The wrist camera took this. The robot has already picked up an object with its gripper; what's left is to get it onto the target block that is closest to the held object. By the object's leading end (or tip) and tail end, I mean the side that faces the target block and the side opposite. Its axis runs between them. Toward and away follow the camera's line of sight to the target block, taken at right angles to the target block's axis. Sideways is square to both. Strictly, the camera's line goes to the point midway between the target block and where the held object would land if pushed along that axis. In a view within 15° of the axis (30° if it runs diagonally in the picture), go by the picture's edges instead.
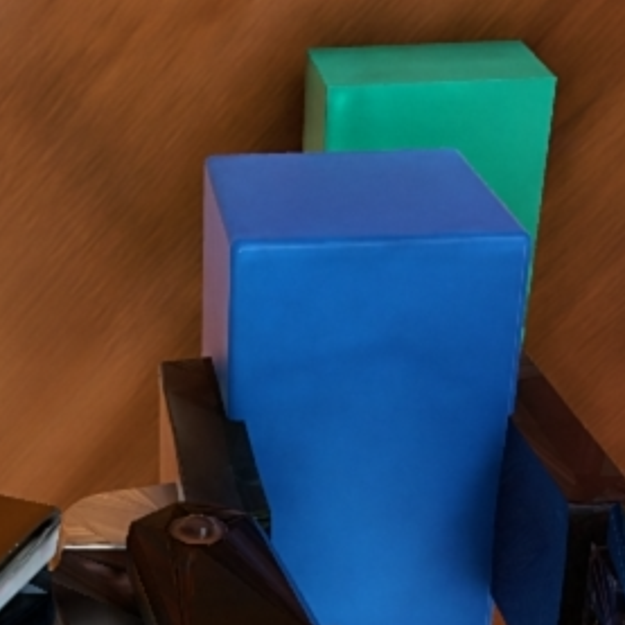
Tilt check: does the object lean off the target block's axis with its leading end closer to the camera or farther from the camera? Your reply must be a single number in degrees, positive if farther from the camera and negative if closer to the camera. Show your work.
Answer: If it were straight, the object would be seen about 33° from end-on
It's seen about 27° from end-on
Its tail end leans 33 - 27 = 6° closer to the camera, so its leading end points farther from the camera
Answer: 6

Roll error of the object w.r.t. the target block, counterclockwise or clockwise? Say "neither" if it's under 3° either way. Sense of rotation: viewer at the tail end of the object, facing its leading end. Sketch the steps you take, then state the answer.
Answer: Across its leading end, its midline runs from (200, 389) to (439, 383)
Matched to the target block, that would run from (200, 390) to (439, 381)
So it's rolled about 1° clockwise
Answer: neither

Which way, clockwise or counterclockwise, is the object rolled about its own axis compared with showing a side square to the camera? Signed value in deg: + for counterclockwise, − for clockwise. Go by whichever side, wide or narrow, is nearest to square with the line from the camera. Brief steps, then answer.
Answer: Across its leading end, its midline runs from (200, 389) to (439, 383)
Square to the camera, that would run from (208, 428) to (434, 343)
So it's rolled about 22° clockwise
Answer: -22
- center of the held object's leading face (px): (320, 386)
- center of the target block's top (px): (422, 301)
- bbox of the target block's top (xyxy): [305, 75, 558, 495]
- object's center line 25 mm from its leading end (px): (360, 488)
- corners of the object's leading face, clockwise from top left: (203, 152), (458, 145), (422, 593), (197, 598)
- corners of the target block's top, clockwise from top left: (325, 85), (558, 75), (506, 487), (305, 495)
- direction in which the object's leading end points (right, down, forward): [-0.01, -0.38, 0.93]
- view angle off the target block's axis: 32°
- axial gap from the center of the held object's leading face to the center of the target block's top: 17.8 mm
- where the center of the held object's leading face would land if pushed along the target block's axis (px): (296, 315)
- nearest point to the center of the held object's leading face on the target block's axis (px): (457, 370)
